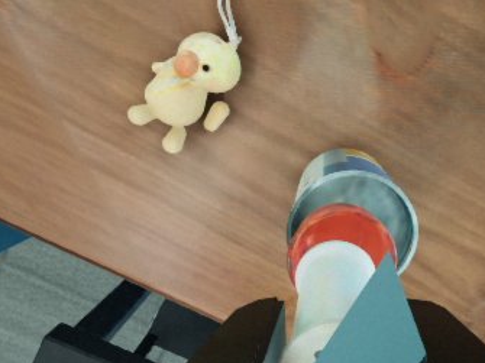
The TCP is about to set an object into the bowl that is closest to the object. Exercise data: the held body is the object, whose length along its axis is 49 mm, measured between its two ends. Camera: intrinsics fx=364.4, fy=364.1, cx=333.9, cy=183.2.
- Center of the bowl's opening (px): (342, 262)
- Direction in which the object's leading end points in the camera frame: [-0.01, -0.23, 0.97]
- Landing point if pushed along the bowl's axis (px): (334, 252)
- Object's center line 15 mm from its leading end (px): (336, 300)
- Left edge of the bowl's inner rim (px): (291, 267)
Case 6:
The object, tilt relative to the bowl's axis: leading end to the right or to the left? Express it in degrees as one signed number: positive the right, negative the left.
1
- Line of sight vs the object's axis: 28°
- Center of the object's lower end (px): (335, 278)
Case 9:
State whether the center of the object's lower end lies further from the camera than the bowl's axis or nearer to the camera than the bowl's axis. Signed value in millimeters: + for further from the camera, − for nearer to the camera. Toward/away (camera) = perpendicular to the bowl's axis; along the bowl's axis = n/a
-4.9
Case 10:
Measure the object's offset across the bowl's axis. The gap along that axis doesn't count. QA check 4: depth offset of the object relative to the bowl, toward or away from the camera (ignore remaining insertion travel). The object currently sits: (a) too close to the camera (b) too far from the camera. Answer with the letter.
a
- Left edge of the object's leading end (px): (295, 281)
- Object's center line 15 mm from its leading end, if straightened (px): (337, 301)
